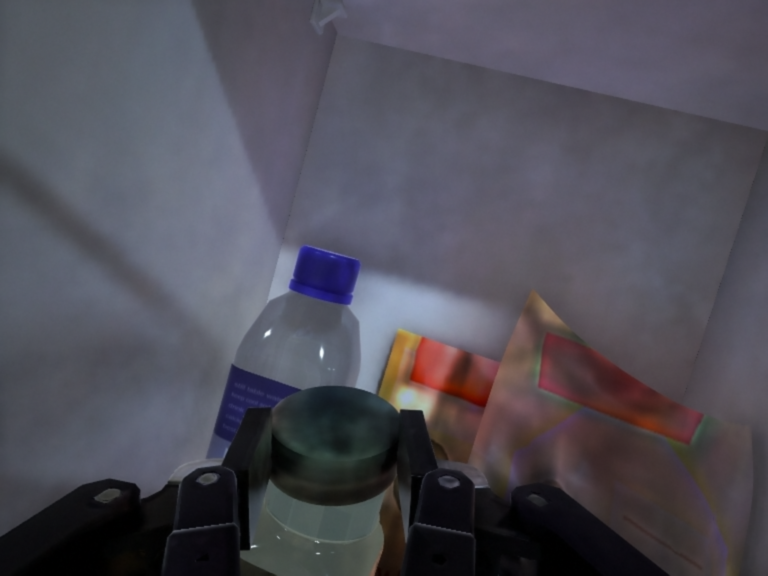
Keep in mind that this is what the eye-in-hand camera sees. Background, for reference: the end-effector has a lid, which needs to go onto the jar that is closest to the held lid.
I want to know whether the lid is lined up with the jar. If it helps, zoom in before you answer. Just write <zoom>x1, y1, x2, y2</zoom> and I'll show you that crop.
<zoom>230, 330, 430, 530</zoom>
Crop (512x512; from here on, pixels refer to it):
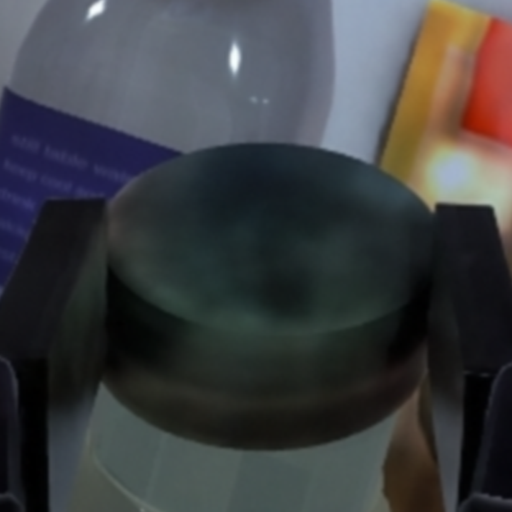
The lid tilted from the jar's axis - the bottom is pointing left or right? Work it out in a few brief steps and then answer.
Bottom at [263, 330]
10 mm back along its center line: [269, 263]
If it were straight, that would be at [283, 258]
The difference has a component of 12.1 px left
At about 7.75 px/mm, that's 12.1 / 7.75 = 1.6 mm
Its tail end leans asin(1.6 / 10) = 9° that way, so its bottom points right
Answer: right
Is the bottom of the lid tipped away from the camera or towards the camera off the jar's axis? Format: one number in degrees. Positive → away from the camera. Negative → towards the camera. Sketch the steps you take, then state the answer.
If it were straight, the lid would be seen about 67° from end-on
It's seen about 54° from end-on
Its tail end leans 67 - 54 = 13° towards the camera, so its bottom points away from the camera
Answer: 13
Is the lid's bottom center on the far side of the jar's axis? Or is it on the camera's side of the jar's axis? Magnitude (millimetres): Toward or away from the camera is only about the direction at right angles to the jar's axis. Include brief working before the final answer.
Bottom at [263, 330], jar at [257, 368]
Gap along the axis ≈ 6.2 mm
Pushed straight on, it lands at [251, 375]
Its miss has a component of 8.0 px towards the camera
Scale that way ≈ 3.45 px/mm
Offset = 8.0 / 3.45 = 2.3 mm
Answer: camera's side, 2.3 mm
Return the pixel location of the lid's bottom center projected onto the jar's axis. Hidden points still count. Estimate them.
[269, 324]
